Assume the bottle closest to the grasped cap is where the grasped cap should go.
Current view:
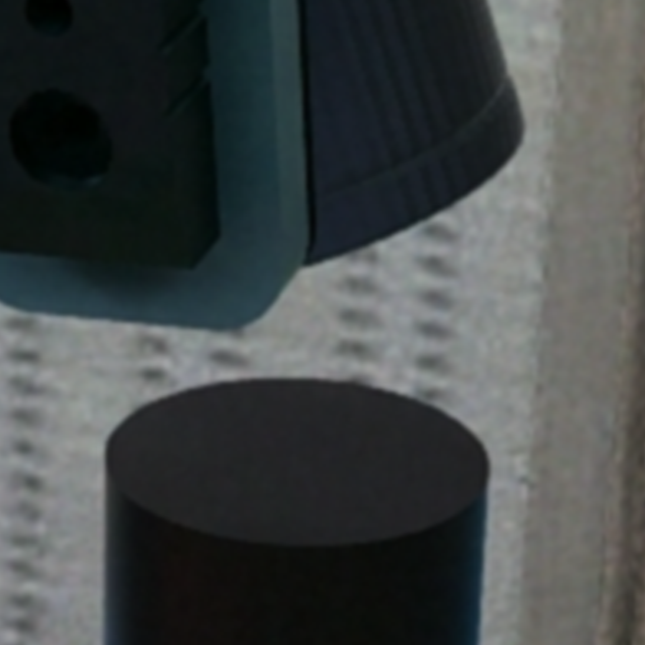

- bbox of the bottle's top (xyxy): [107, 374, 490, 546]
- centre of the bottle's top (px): (297, 454)
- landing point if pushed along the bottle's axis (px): (288, 454)
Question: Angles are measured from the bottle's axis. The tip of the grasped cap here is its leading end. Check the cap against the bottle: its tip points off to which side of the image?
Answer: Right
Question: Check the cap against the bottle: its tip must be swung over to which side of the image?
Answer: Left
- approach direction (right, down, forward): [-0.06, 0.92, 0.39]
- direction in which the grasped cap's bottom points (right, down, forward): [0.28, 0.90, 0.33]
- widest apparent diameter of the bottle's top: 384 px
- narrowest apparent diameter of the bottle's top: 169 px
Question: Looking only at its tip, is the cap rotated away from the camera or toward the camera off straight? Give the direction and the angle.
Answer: Toward the camera, 3°
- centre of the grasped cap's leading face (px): (301, 199)
